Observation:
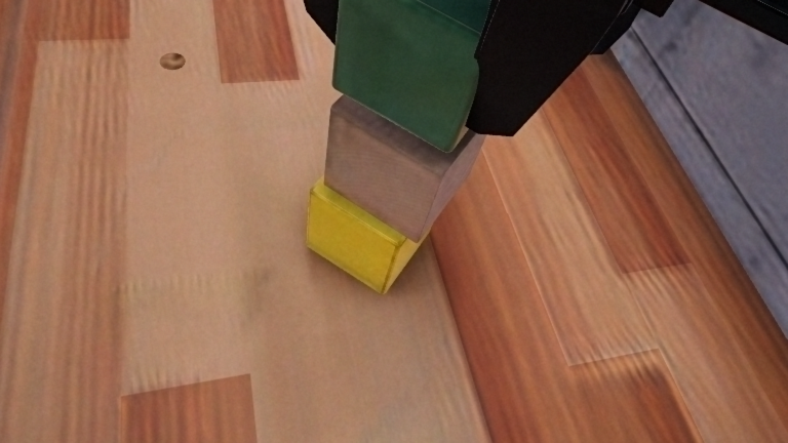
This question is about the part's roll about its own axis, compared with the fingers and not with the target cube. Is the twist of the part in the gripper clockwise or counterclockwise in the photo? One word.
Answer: counterclockwise
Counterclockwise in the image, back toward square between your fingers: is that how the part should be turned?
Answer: No
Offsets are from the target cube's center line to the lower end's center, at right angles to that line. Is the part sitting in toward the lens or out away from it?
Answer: in
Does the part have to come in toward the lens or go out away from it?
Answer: out
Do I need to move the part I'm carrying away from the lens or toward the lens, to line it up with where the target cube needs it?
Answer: I need to move it away from the lens.
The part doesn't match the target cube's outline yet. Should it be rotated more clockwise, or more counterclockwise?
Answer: It should be rotated more clockwise.
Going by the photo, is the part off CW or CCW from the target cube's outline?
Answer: It's off 2° CCW.
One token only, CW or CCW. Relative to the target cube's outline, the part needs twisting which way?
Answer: CW
